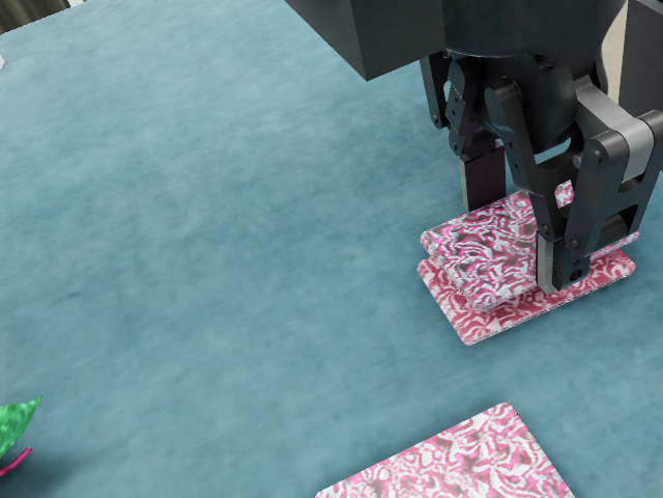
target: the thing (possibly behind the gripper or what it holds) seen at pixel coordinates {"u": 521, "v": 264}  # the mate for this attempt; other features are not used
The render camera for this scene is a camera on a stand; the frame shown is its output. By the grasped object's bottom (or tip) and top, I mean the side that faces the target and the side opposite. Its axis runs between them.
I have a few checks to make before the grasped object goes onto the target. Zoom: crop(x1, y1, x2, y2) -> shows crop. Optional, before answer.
crop(293, 80, 663, 450)
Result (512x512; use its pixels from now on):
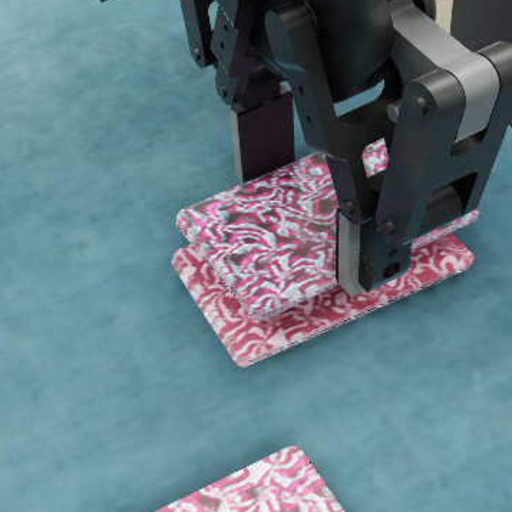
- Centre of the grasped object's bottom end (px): [320, 219]
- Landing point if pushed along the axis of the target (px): [321, 238]
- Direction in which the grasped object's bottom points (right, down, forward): [0.18, 0.70, 0.69]
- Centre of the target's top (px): [315, 255]
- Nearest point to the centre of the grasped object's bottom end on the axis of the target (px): [315, 237]
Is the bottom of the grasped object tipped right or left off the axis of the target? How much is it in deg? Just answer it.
Left, 2.7°
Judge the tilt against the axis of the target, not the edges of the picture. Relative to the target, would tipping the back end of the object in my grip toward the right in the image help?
No
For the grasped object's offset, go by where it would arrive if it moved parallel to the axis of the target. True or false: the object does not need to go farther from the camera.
True
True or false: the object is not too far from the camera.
False
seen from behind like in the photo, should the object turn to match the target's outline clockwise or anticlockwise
clockwise
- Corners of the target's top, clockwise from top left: [169, 251], [380, 163], [479, 259], [241, 363]
